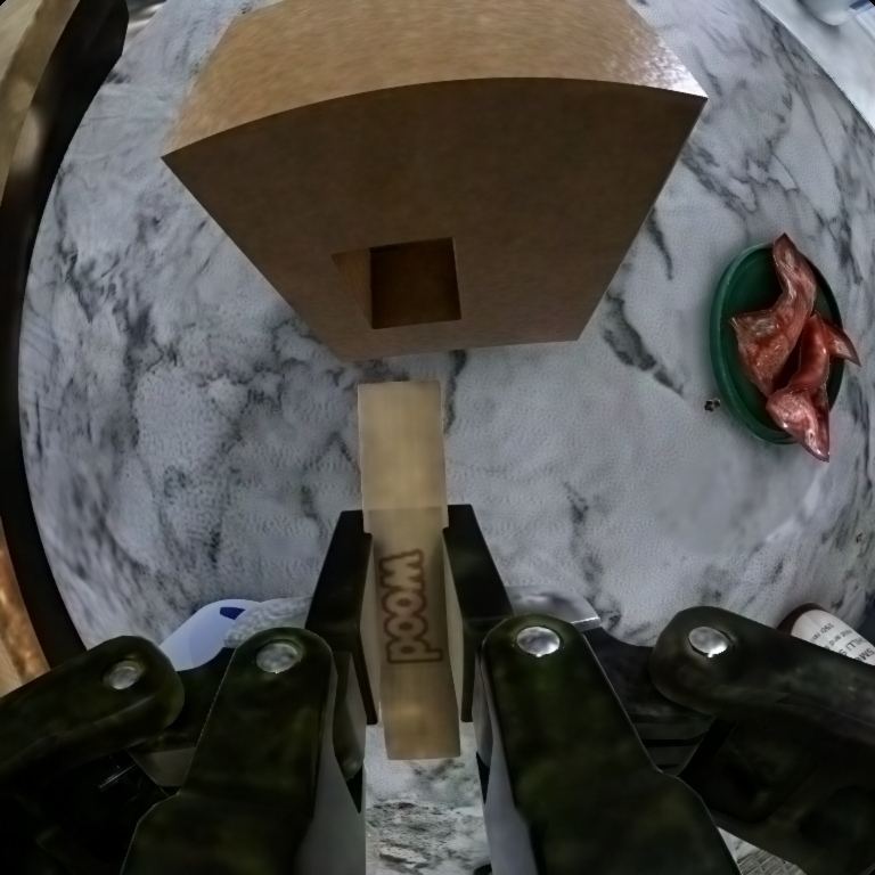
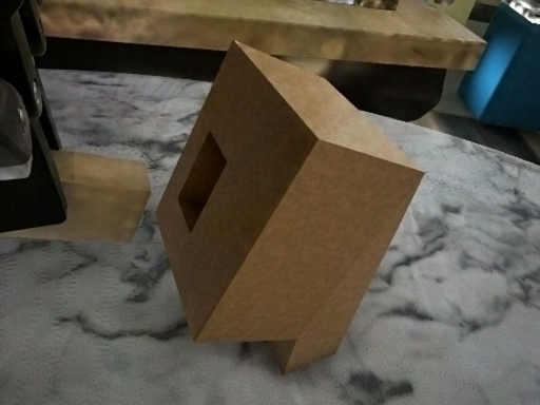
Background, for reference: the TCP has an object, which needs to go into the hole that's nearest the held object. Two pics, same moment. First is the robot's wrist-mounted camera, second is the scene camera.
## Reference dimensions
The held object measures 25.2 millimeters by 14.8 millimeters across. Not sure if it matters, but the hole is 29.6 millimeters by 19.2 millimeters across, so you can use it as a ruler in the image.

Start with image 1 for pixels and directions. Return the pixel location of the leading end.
[402, 394]

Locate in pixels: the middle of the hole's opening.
[405, 290]

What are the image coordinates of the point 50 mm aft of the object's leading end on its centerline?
[416, 634]

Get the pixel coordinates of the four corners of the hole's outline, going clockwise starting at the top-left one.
[329, 254], [454, 236], [461, 319], [372, 329]

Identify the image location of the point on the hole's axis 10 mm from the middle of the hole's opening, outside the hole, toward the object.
[408, 340]

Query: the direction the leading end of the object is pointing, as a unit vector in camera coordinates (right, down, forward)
[-0.06, -0.99, 0.09]

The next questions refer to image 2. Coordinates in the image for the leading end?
[138, 203]

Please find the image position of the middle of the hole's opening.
[200, 181]

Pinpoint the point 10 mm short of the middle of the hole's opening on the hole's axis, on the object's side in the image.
[172, 176]

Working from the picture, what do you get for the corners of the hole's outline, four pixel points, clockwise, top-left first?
[209, 129], [227, 162], [190, 234], [177, 198]

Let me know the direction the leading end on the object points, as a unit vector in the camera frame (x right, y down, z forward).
[0.85, 0.11, 0.52]

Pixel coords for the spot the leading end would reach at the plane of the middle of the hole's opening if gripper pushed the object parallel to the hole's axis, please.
[180, 209]

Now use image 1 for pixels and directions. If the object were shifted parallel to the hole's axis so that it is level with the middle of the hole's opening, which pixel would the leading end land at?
[398, 328]

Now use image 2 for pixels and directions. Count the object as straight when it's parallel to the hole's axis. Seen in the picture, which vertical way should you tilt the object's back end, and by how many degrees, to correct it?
Up, 3°

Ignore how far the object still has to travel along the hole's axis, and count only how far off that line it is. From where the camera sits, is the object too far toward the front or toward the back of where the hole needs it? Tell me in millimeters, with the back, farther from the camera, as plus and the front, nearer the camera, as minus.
+12.2 mm

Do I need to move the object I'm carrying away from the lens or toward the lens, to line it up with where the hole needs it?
I need to move it toward the lens.

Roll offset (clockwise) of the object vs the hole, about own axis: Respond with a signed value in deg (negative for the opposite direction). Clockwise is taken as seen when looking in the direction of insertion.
7

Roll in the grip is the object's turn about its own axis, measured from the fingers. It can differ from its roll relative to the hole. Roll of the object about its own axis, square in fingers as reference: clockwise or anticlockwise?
anticlockwise

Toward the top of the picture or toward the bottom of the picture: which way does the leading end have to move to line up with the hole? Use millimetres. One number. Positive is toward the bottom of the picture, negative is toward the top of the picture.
-10.7

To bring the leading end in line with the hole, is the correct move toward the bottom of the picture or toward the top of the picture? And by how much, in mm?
up, 10.7 mm

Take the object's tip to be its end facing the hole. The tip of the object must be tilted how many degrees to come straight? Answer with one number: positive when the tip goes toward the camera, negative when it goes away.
-4°

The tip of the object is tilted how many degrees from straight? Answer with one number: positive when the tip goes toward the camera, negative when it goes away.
+4°

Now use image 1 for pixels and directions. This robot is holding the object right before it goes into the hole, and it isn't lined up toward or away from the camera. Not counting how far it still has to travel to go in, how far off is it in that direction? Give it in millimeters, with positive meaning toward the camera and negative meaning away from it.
-16.1 mm

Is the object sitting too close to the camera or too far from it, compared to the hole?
Too far
